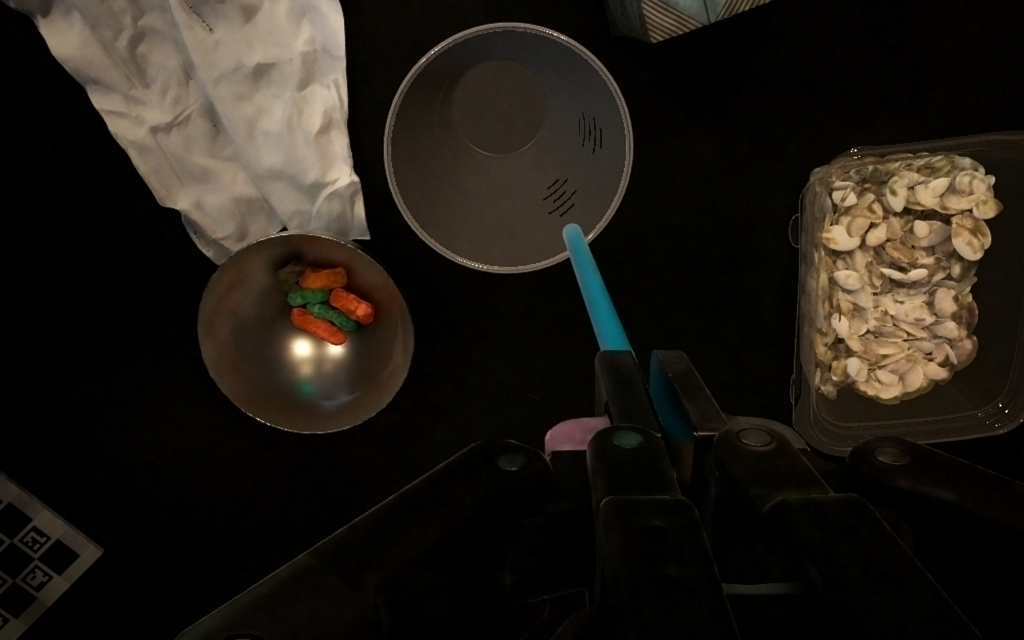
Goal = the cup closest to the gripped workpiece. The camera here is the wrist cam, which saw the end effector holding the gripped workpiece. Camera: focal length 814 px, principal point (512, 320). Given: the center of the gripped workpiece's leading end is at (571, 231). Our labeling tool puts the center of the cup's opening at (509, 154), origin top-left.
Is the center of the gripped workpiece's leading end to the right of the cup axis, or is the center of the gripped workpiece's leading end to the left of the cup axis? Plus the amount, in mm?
right, 22.2 mm
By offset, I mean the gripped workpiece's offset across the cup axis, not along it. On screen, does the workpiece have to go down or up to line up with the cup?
Up
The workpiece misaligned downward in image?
Yes
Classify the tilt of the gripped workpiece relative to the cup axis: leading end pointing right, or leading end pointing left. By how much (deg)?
0 deg
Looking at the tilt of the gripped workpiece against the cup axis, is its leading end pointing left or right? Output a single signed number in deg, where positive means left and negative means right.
0
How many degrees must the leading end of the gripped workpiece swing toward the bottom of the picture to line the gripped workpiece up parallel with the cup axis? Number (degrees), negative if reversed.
+1
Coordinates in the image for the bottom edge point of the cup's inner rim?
(509, 269)
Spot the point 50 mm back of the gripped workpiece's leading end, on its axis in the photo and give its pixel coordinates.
(587, 273)
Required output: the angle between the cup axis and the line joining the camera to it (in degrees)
9 deg
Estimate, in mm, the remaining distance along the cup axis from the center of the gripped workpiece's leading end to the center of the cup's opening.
Unclear from nearly end-on: probably 12 to 46 mm. A look from the side would settle it.
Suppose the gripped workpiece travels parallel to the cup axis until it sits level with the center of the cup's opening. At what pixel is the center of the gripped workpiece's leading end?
(564, 214)
